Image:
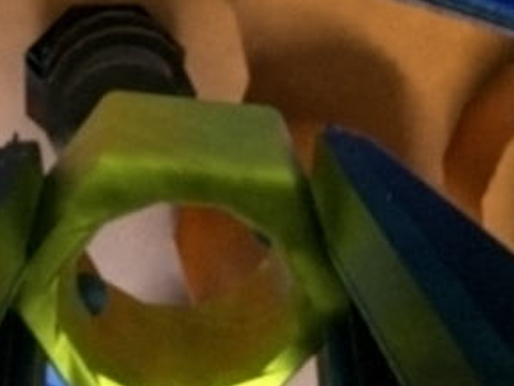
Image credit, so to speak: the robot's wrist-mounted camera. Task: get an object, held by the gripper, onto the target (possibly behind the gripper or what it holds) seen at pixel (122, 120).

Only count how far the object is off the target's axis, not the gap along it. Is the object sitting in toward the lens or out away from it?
out

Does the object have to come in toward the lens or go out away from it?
in

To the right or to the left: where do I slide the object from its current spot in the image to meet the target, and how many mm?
To the left, 2.8 mm

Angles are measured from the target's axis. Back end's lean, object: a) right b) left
b

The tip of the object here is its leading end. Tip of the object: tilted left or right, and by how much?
Right by 8.7°
